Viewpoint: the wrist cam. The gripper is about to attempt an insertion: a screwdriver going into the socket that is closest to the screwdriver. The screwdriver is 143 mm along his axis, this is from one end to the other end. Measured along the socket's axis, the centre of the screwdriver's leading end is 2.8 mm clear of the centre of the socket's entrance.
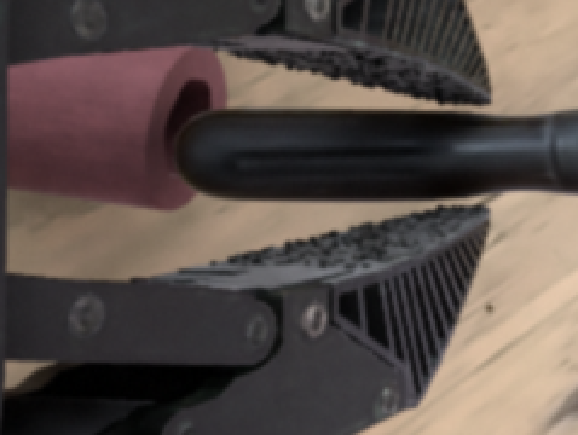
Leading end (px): (178, 153)
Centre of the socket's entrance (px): (189, 128)
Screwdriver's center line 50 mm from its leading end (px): (438, 153)
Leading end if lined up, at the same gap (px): (204, 130)
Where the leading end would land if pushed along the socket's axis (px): (163, 150)
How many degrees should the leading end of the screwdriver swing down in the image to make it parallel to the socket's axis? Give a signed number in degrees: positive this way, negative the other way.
-10
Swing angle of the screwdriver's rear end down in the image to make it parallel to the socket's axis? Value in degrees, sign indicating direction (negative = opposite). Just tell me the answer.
+10
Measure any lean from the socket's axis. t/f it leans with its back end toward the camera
true
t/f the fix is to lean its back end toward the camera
false
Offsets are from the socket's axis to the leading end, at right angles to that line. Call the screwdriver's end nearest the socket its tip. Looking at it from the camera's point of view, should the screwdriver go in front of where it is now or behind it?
behind
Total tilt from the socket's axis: 10°
